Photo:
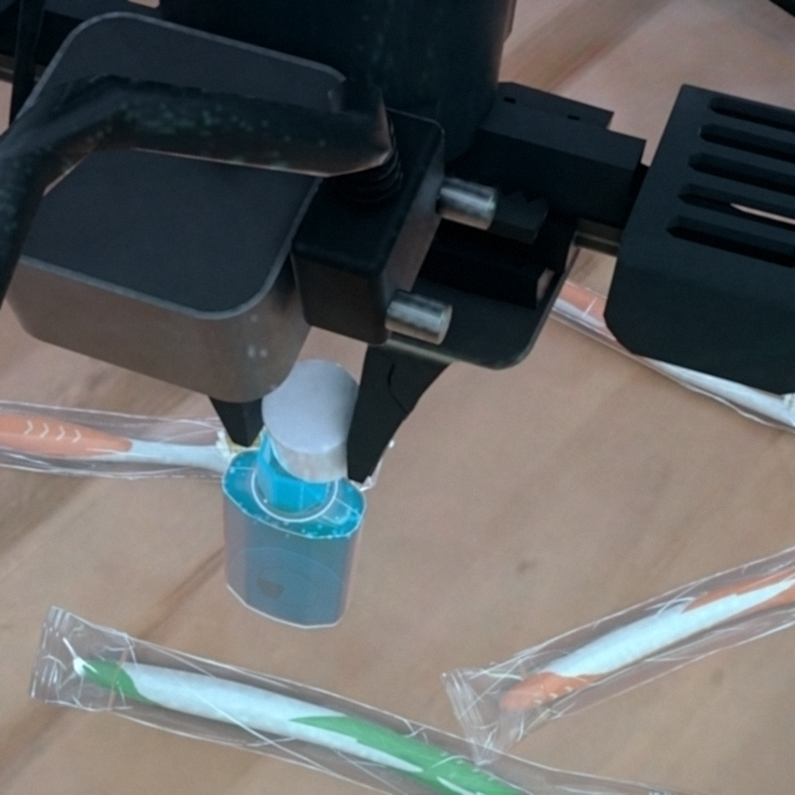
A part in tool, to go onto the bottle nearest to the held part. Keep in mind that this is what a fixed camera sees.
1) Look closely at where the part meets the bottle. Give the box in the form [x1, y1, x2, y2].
[200, 320, 430, 550]
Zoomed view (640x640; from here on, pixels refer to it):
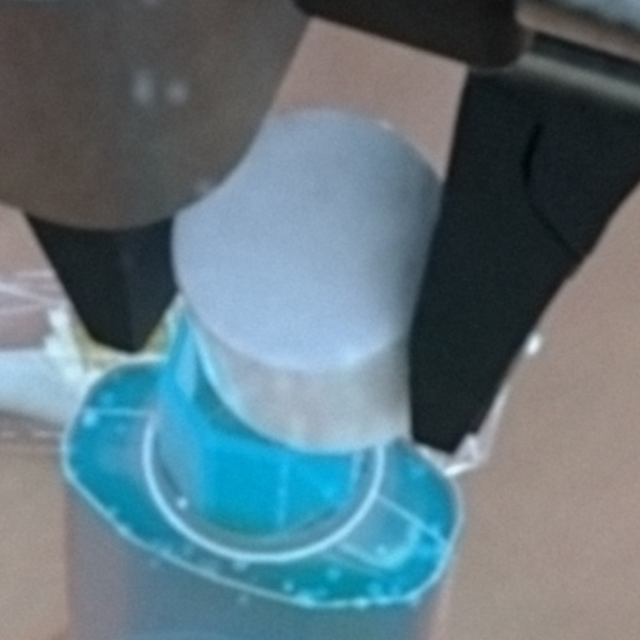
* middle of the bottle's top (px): (268, 366)
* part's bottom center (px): (339, 318)
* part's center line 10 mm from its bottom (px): (325, 274)
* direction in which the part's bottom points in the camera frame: [0.06, 0.37, 0.93]
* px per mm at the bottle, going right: 12.2
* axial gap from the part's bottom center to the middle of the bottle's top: 5.5 mm
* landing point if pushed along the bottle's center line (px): (336, 349)
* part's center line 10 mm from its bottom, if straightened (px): (345, 260)

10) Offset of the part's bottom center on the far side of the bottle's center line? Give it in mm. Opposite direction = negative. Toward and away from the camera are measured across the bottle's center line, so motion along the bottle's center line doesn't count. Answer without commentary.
2.0

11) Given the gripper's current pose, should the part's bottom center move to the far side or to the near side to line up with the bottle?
near side

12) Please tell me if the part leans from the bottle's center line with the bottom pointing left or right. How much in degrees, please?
9° right

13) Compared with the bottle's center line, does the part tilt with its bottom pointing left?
no

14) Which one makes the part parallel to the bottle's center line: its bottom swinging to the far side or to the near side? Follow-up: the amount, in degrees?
8° to the near side
